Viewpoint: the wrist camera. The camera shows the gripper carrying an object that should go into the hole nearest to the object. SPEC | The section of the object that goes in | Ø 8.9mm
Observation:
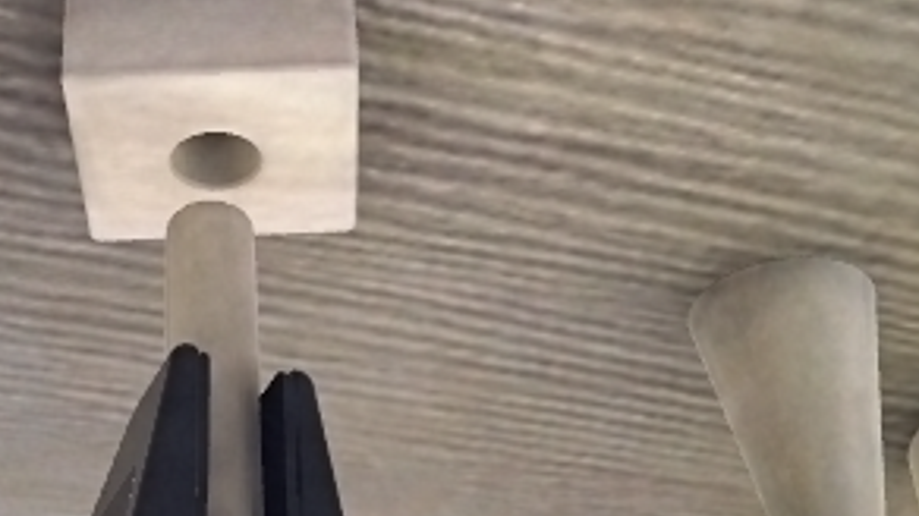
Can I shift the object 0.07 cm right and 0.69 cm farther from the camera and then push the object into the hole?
Not yet. Swing the object's rear end 7° farther from the camera, pivoting on its leading end. Then make that move, and guide it straight in.
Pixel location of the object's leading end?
(209, 227)
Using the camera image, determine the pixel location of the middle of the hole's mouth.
(215, 164)
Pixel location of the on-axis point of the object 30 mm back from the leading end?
(214, 475)
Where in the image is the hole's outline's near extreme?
(215, 135)
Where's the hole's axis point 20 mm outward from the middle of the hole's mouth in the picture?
(217, 319)
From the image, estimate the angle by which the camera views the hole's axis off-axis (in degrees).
52°
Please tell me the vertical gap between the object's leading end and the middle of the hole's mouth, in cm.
1.35 cm
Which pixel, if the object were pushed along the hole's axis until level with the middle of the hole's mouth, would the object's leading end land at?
(209, 123)
